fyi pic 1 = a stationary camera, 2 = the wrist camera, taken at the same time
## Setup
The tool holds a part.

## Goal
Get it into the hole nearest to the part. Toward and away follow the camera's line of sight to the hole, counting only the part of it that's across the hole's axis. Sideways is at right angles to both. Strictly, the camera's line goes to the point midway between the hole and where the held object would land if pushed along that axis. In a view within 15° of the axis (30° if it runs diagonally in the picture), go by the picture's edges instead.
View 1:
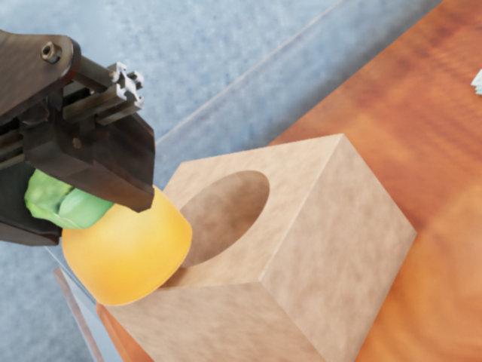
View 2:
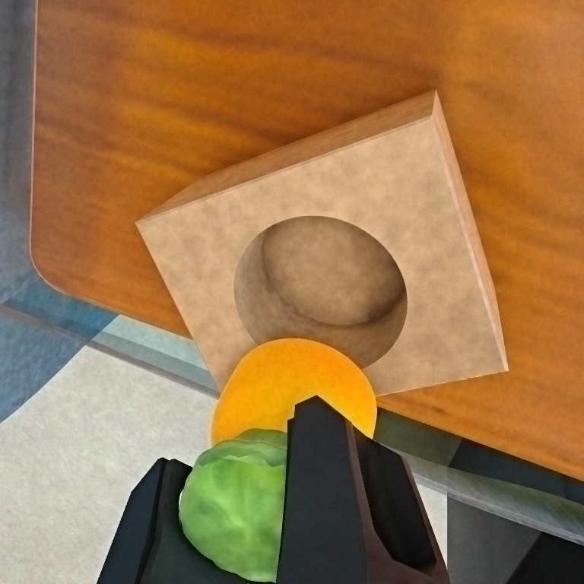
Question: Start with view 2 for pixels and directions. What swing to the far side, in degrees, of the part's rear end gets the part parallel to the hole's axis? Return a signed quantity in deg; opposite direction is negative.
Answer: 1
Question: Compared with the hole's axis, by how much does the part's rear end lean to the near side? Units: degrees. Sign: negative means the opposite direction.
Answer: 1
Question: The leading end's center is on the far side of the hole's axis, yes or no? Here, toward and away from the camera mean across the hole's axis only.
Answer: Yes
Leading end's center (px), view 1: (145, 264)
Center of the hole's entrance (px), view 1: (214, 218)
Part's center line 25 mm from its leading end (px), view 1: (97, 207)
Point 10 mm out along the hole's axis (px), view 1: (195, 196)
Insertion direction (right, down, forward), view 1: [0.56, 0.69, 0.46]
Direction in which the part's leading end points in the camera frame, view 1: [0.54, 0.71, 0.45]
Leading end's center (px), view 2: (302, 400)
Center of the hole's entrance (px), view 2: (317, 300)
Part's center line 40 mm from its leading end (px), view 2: (257, 521)
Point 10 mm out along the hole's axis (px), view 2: (308, 320)
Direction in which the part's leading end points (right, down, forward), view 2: [0.23, -0.40, 0.89]
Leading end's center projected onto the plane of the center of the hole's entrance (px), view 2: (307, 389)
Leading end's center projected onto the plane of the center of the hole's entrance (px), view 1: (154, 275)
